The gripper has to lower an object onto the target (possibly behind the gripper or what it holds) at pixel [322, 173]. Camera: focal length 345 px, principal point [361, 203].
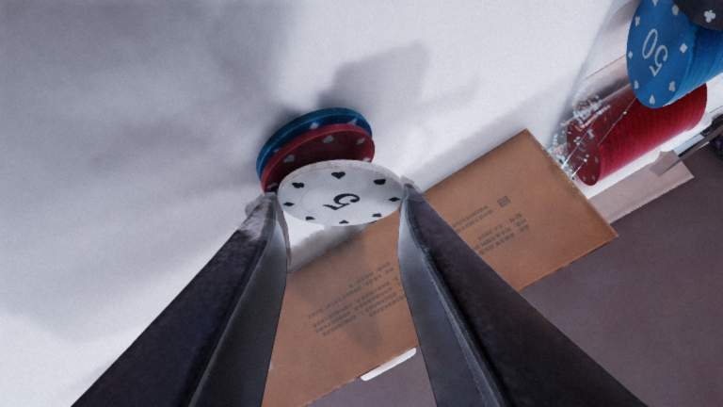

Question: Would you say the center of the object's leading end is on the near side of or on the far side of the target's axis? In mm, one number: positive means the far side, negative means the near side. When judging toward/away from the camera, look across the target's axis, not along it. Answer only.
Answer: 0

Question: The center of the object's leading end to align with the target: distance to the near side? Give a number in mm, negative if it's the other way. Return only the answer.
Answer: 0

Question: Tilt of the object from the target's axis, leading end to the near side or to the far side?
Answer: Far side

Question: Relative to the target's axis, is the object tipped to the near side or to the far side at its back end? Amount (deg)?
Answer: Near side, 5°

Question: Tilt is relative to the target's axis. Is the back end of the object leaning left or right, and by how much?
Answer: Left, 23°

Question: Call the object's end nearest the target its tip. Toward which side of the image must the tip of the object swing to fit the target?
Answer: Left

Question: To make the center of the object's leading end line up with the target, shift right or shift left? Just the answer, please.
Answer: Left

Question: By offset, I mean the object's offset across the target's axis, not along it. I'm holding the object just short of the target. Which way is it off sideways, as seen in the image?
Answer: Right.

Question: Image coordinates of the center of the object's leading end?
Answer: [341, 193]

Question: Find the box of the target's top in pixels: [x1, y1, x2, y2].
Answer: [263, 130, 375, 207]

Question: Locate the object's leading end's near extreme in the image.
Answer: [327, 159]

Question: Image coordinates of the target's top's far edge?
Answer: [334, 196]

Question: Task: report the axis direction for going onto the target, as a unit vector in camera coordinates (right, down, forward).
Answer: [-0.44, -0.81, 0.38]

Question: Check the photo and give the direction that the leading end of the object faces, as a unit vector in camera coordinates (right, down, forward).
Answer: [-0.05, -0.90, 0.44]

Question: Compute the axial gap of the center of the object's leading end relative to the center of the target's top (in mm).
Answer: 10 mm

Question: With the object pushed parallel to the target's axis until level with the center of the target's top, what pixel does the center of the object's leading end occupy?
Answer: [329, 169]

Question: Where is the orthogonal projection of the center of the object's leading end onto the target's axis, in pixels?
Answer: [334, 197]
